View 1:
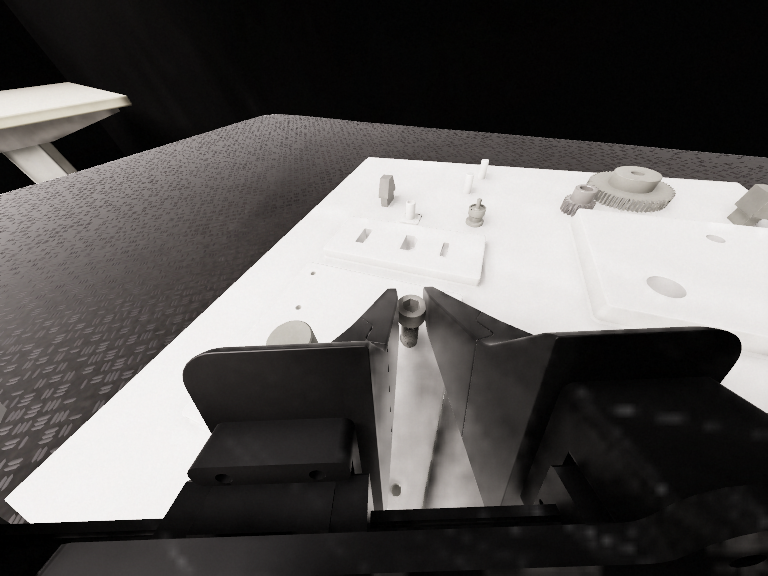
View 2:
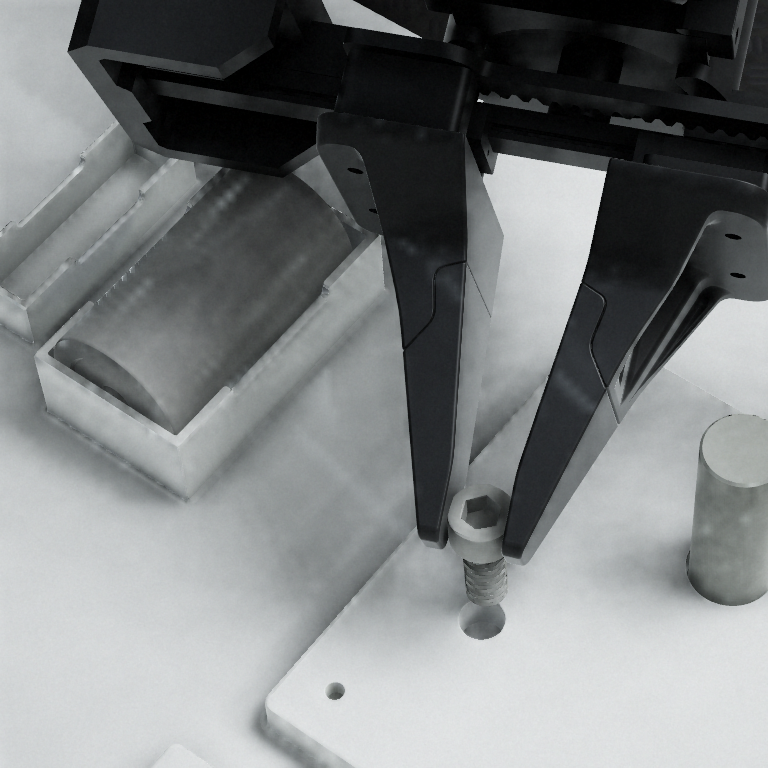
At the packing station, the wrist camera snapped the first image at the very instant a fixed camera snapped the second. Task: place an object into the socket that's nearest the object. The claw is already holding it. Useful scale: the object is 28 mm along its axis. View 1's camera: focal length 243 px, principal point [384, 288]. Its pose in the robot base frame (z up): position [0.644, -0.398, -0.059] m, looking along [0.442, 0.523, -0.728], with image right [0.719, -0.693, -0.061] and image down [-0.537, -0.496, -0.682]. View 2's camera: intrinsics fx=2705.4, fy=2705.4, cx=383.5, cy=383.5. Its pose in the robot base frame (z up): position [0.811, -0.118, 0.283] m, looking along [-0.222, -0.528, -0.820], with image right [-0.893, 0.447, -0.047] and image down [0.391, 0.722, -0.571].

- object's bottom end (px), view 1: [409, 340]
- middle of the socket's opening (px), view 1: [408, 337]
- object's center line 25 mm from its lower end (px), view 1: [411, 309]
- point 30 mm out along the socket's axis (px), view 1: [409, 301]
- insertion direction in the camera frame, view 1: [0.06, 0.68, 0.73]
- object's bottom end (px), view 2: [487, 589]
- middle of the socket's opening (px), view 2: [481, 618]
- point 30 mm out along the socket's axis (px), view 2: [479, 537]
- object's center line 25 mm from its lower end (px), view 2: [481, 521]
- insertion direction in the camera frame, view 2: [0.05, 0.57, 0.82]
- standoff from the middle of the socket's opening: 0.41 cm
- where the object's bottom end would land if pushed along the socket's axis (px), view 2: [487, 600]
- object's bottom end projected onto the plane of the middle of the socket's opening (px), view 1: [408, 344]
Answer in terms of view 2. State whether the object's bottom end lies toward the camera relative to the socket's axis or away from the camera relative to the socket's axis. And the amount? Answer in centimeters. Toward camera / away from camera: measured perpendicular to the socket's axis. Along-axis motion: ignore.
away, 0.40 cm
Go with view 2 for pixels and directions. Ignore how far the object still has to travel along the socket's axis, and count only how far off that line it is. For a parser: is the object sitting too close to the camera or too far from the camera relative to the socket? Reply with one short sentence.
It is too far from the camera.
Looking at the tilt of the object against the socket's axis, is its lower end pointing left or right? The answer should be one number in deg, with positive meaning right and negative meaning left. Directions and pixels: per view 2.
1
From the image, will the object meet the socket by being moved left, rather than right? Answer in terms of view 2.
Yes
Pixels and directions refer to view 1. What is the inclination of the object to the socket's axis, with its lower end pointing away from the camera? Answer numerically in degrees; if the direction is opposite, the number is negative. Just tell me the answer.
-1
